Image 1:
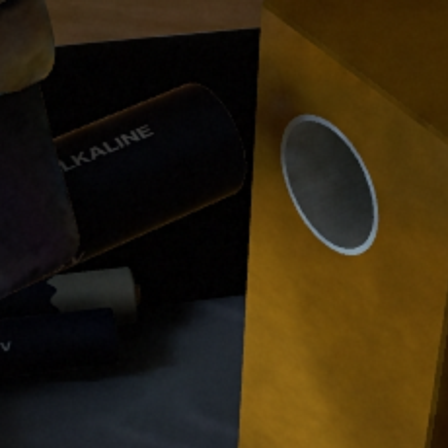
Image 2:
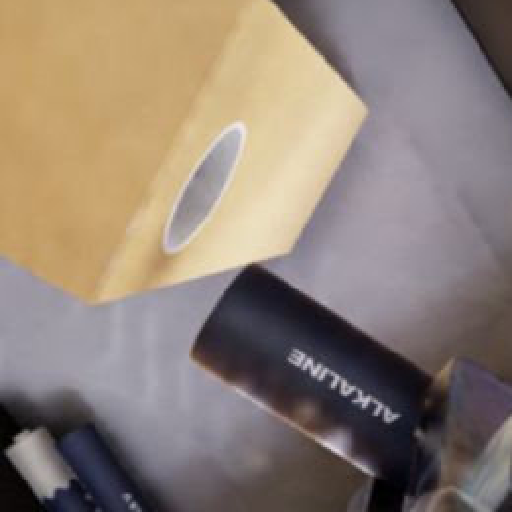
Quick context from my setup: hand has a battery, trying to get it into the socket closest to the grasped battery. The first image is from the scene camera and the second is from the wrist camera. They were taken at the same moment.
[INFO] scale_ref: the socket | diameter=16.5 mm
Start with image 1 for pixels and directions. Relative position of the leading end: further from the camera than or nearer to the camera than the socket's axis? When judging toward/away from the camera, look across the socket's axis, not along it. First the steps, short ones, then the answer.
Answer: Image 1: leading end at [213, 137], socket at [328, 185]
Image 2: leading end at [220, 309], socket at [205, 189]
Let g be the gap along the axis, d the offset away from image 1's camera, and s the offset downward in image 1
s ≈ -10.9 mm
In image 1 it looks 10.0 mm out along the axis: 0.84 g + 0.54 d + 0.01 s = 10.0
In image 2 it looks 11.4 mm across the axis (down is positive): 0.6 d - 0.8 s = 11.4
Solving: g = 9.2 mm, d = 4.5 mm
Answer: Further
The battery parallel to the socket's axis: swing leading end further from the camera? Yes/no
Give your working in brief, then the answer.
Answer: If it were straight, the battery would be seen about 60° from end-on
It's seen about 63° from end-on
Its rear end leans 63 - 60 = 3° further from the camera, so its leading end points nearer to the camera
Answer: Yes
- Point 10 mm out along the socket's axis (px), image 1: [264, 216]
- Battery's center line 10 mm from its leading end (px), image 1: [143, 167]
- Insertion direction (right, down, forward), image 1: [0.74, -0.42, 0.52]
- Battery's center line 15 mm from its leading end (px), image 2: [327, 378]
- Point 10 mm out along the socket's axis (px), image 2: [278, 231]
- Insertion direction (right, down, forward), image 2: [-0.86, -0.51, -0.07]
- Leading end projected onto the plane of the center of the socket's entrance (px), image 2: [152, 270]
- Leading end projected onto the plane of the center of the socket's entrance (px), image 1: [272, 111]
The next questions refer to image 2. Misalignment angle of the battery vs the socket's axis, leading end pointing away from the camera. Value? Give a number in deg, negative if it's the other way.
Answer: -2
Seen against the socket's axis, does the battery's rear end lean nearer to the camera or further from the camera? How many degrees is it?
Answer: 2° further
